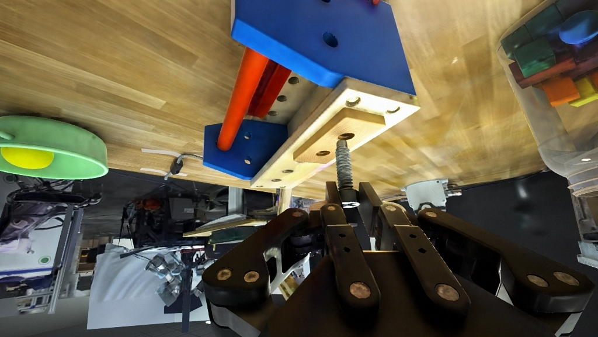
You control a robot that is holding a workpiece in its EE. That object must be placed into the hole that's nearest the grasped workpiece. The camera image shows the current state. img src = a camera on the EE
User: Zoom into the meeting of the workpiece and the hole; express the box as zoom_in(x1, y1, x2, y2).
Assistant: zoom_in(300, 110, 400, 210)
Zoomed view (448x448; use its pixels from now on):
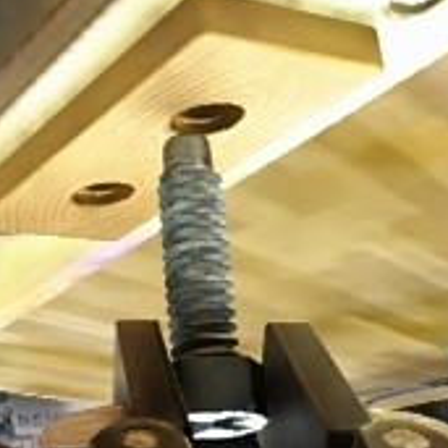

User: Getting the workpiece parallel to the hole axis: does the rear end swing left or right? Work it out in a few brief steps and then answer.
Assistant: Leading end at [185, 141]
50 mm back along its center line: [210, 420]
If it were straight, that would be at [229, 422]
The difference has a component of 18.2 px left
At about 6.31 px/mm, that's 18.2 / 6.31 = 2.9 mm
Its rear end leans asin(2.9 / 50) = 3° that way, so its leading end points right
Answer: right

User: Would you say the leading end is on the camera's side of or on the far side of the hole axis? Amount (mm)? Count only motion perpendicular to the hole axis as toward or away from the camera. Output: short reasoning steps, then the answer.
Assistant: Leading end at [185, 141], hole at [207, 120]
Gap along the axis ≈ 5.9 mm
Pushed straight in, it lands at [181, 112]
Its miss has a component of 13.2 px towards the camera
Scale that way ≈ 2.33 px/mm
Offset = 13.2 / 2.33 = 5.7 mm
Answer: camera's side, 5.7 mm

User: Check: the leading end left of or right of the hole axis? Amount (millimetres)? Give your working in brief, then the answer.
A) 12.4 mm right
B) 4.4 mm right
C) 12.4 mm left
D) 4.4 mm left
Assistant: Leading end at [185, 141], hole at [207, 120]
Gap along the axis ≈ 5.9 mm
Pushed straight in, it lands at [181, 112]
Its miss has a component of 25.0 px left
Scale that way ≈ 5.65 px/mm
Offset = 25.0 / 5.65 = 4.4 mm
Answer: D
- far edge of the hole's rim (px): [209, 135]
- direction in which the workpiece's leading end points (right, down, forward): [-0.02, -0.93, 0.36]
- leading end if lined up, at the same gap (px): [212, 149]
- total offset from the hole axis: 7.2 mm
